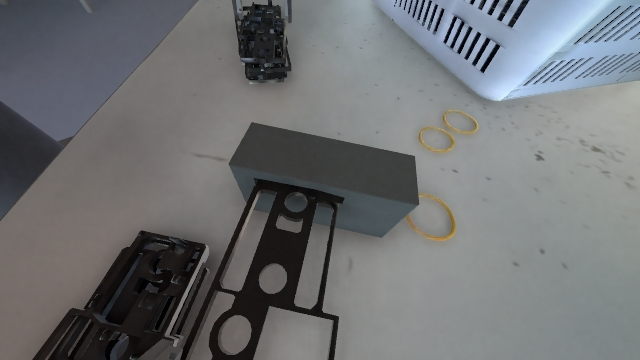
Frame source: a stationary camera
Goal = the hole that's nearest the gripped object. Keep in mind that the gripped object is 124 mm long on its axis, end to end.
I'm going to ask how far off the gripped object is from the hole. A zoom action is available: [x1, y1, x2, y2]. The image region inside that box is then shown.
[160, 90, 430, 360]
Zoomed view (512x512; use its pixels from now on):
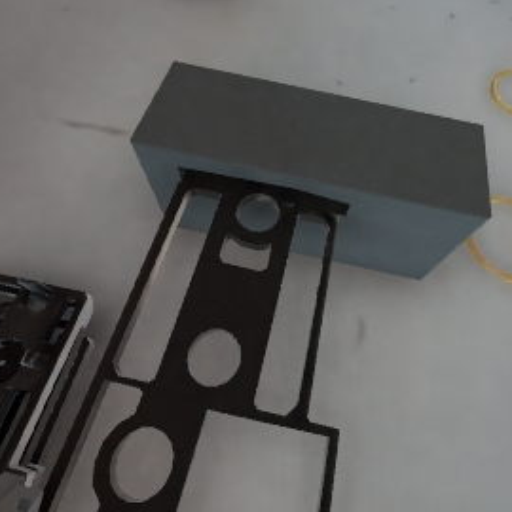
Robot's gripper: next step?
It's lined up and straight, so push it straight in.
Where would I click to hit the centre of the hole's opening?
(263, 190)
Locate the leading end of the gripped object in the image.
(261, 192)
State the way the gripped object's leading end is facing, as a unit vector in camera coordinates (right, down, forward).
[0.19, -0.81, 0.55]
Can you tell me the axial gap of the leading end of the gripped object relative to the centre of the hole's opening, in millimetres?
0.6 mm
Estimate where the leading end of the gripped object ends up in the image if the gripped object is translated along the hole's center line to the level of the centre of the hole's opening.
(262, 190)
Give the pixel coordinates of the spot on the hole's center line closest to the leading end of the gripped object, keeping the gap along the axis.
(262, 192)
